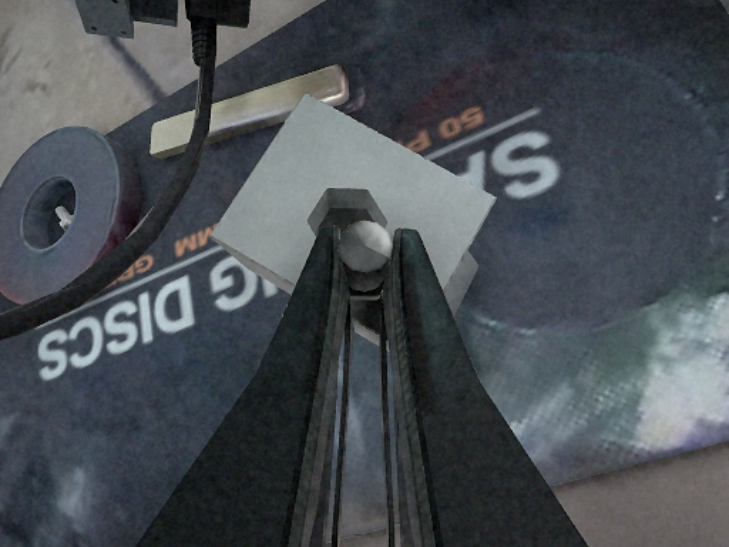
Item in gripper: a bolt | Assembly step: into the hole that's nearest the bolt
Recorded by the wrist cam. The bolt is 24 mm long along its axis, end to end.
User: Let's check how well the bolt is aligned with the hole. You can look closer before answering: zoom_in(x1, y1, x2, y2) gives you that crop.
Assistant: zoom_in(220, 130, 500, 410)
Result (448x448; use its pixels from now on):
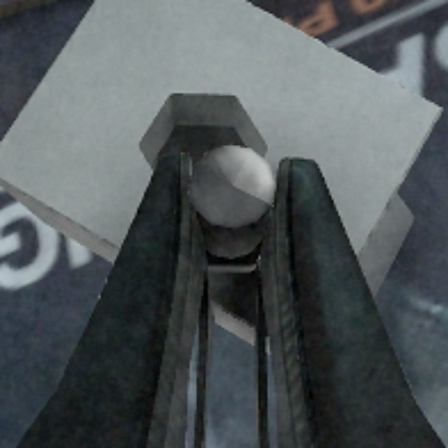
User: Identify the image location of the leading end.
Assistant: (229, 233)
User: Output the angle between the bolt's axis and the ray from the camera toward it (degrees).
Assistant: 11.4°
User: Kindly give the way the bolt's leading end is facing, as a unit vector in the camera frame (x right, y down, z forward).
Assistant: [-0.02, 0.20, 0.98]
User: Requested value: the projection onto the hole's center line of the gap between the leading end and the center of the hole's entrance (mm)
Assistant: 2.3 mm
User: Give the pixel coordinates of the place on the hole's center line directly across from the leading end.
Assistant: (203, 142)
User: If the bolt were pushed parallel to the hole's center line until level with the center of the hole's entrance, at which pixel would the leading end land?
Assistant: (228, 236)
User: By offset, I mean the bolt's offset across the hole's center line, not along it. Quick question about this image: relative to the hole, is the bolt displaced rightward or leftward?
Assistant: It's displaced rightward.
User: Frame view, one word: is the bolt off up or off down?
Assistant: down
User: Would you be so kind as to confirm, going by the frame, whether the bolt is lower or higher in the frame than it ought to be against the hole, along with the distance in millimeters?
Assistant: Lower, 12.2 mm
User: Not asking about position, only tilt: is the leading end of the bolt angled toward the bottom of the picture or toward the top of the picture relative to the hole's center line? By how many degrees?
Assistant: down, 1.5°
